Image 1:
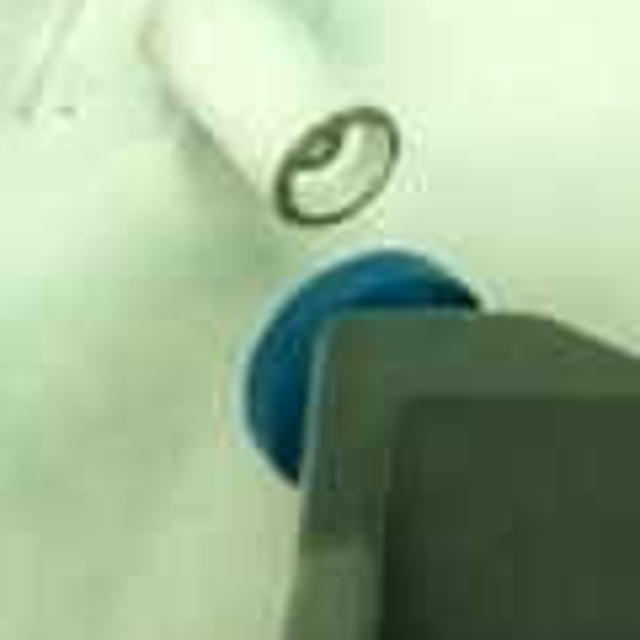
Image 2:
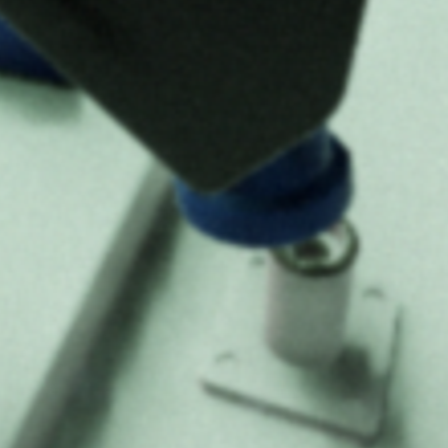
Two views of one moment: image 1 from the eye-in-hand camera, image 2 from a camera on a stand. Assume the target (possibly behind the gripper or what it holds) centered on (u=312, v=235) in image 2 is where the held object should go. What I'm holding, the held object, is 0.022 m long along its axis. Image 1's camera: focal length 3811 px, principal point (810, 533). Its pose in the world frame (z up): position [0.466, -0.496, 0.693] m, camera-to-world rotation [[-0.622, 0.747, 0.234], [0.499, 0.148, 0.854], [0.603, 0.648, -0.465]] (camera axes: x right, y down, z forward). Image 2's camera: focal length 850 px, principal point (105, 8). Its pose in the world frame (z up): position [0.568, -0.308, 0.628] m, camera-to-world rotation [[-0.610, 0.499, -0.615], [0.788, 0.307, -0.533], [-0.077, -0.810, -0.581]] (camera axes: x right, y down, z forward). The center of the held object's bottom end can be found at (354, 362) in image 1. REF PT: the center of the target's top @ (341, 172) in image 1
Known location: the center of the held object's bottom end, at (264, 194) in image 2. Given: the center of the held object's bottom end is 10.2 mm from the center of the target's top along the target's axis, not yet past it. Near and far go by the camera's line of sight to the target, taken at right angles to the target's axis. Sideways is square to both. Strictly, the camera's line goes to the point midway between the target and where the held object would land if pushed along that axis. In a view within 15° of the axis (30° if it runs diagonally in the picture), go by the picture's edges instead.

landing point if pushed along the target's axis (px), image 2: (260, 272)
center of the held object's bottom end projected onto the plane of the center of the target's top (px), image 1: (255, 249)
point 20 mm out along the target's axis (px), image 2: (328, 70)

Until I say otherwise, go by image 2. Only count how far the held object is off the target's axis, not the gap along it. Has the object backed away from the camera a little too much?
No

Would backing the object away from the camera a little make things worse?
No

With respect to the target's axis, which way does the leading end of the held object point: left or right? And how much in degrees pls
8° right
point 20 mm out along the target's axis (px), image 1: (542, 395)
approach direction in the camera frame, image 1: [-0.60, -0.65, 0.46]

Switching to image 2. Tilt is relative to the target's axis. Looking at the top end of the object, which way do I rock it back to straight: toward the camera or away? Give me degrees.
Toward the camera, 11°

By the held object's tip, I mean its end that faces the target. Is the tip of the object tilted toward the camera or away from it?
toward
